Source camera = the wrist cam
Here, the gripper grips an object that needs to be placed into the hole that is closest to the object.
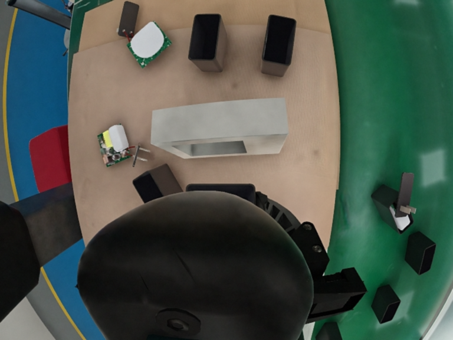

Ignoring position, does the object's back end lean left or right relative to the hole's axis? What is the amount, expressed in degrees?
left, 2°
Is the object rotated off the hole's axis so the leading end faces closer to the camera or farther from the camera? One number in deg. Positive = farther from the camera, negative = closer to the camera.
12
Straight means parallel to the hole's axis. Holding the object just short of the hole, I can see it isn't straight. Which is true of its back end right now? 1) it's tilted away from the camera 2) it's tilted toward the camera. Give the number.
2
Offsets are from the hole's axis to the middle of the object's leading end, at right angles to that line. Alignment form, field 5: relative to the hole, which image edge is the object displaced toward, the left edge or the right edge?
Right edge
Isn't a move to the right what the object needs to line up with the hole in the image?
No
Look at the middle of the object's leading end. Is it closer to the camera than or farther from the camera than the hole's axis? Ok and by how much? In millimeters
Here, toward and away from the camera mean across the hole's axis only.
Unclear from this view: somewhere between 18.0 mm closer and 2.0 mm farther. I'd look again from closer, or from another side.
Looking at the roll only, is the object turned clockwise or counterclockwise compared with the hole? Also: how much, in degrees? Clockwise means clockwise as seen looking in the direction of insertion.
clockwise, 9°
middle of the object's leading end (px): (221, 190)
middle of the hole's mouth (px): (212, 149)
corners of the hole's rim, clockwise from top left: (171, 145), (243, 140), (247, 153), (191, 156)
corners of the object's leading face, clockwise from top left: (187, 183), (254, 183), (248, 196), (196, 196)
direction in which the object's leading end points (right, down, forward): [0.00, -0.95, 0.32]
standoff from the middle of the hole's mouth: 38.1 mm
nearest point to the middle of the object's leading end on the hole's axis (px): (213, 190)
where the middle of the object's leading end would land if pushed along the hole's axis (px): (220, 148)
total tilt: 12°
